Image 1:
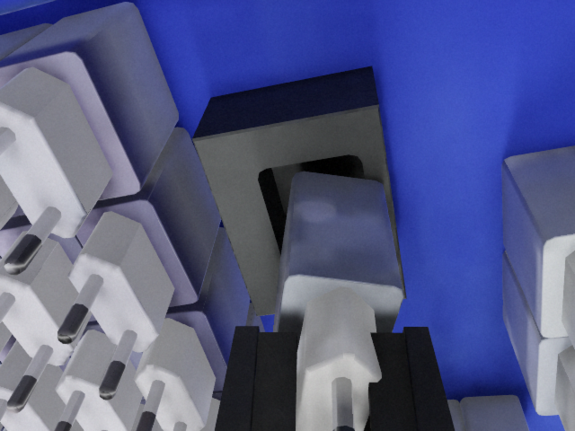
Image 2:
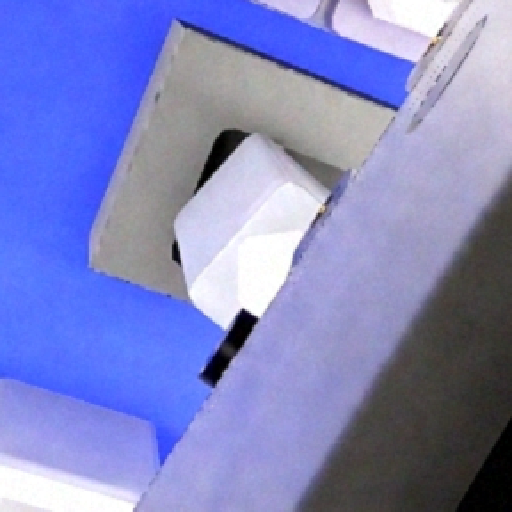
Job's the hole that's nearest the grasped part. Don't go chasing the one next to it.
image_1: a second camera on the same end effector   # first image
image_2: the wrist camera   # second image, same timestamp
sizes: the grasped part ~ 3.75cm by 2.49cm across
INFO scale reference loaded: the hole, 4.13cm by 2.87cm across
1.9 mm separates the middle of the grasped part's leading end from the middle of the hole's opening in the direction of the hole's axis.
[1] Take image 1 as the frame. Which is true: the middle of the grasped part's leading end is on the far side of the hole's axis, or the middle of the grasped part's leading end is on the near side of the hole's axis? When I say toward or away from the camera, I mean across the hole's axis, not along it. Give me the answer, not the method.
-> far side
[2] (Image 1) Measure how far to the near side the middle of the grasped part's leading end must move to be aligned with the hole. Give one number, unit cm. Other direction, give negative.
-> 0.1
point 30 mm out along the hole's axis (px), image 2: (321, 272)
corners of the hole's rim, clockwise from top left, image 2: (221, 123), (417, 197), (361, 330), (166, 261)
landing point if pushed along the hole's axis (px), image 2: (282, 235)
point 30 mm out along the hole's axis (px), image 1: (319, 296)
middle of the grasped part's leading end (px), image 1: (328, 230)
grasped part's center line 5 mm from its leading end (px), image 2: (288, 244)
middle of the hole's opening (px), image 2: (293, 229)
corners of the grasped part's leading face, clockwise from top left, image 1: (293, 168), (386, 180), (358, 284), (277, 274)
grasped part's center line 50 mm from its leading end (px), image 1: (331, 371)
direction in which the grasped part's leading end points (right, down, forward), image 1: [0.05, -0.57, 0.82]
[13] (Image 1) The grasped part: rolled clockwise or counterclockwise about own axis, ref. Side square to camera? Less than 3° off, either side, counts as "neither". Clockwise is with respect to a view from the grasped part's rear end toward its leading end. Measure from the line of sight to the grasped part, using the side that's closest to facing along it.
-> clockwise
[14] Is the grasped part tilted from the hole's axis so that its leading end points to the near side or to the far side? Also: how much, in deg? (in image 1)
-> far side, 0.5°
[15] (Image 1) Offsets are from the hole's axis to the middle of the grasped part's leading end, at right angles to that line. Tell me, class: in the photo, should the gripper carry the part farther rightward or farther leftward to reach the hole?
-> It should carry it farther leftward.
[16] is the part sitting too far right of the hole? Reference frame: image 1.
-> yes
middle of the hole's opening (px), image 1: (321, 223)
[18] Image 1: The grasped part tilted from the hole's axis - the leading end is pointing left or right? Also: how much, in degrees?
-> left, 1.1°
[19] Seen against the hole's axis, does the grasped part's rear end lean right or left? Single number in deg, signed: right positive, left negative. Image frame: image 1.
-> 1.1
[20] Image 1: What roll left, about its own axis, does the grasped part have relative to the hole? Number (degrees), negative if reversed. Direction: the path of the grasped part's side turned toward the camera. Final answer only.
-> -19.9
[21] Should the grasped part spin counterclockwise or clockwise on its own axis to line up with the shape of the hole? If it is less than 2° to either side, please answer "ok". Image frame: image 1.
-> counterclockwise
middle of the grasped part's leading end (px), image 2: (284, 237)
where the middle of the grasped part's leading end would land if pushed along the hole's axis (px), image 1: (328, 226)
